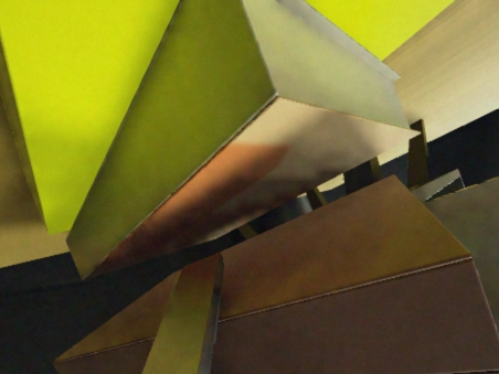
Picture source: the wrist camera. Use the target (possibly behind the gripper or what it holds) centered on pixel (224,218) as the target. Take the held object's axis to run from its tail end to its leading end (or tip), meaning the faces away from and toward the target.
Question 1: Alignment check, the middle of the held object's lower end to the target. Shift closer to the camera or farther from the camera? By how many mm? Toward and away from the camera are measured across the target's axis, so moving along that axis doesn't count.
Unclear from this view: somewhere between 17.0 mm closer and 8.0 mm farther. I'd look again from closer, or from another side.
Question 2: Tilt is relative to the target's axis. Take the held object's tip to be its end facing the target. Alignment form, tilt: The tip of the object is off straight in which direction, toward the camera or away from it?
The tip is off straight by 9° toward the camera.
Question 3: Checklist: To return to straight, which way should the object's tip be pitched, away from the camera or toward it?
The tip should be pitched 9° away from the camera.
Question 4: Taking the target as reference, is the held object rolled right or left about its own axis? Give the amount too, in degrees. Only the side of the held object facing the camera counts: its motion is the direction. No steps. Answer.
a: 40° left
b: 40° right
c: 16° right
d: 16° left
c
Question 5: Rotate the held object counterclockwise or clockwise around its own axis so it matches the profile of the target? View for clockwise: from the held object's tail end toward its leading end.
counterclockwise
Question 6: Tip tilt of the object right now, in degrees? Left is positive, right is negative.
+7°
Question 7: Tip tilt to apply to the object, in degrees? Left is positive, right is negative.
-7°
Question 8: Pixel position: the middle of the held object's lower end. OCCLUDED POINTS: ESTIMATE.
x=219, y=269
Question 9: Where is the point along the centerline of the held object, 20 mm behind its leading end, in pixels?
x=231, y=290
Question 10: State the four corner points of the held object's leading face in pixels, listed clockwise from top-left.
x=50, y=362, x=173, y=272, x=393, y=174, x=471, y=252
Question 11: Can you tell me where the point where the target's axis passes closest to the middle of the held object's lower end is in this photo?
x=241, y=261
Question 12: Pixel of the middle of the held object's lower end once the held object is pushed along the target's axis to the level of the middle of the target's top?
x=202, y=227
